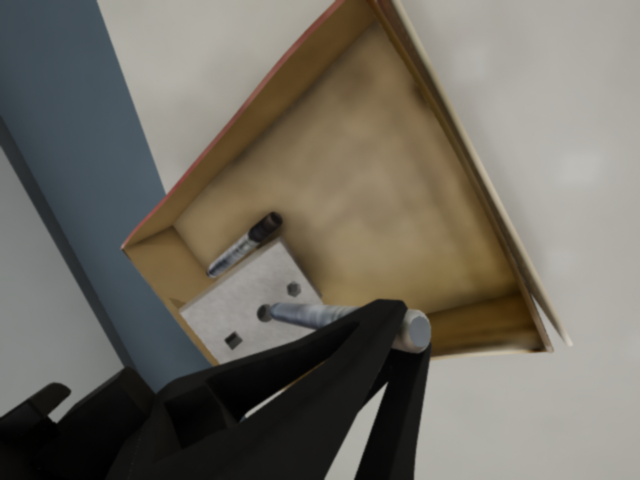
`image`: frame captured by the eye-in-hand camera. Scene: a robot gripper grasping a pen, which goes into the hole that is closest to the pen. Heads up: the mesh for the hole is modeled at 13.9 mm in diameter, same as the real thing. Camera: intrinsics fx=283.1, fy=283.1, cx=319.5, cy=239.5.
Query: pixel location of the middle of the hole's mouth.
(265, 313)

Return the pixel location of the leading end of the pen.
(272, 310)

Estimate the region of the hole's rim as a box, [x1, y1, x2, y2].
[256, 304, 274, 322]

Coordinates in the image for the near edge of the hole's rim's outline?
(257, 311)

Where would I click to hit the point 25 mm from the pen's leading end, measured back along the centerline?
(283, 312)

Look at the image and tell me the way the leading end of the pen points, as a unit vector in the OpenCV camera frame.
[-0.46, 0.17, 0.87]

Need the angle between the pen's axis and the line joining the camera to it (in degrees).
18

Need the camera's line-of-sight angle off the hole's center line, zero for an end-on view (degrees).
17

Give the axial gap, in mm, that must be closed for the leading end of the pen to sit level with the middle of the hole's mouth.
Unclear from this far: about 3 to 28 mm. A closer look would settle it.

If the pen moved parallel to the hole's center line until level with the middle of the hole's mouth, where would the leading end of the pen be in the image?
(269, 310)

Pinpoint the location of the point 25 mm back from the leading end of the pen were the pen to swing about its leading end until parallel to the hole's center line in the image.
(283, 313)

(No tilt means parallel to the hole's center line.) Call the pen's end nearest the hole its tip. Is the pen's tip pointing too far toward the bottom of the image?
Yes

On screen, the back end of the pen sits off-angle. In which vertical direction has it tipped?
Up

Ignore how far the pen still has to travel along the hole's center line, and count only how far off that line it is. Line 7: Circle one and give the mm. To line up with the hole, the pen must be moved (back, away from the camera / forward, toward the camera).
Forward, toward the camera, 2.0 mm

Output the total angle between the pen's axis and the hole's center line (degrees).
2
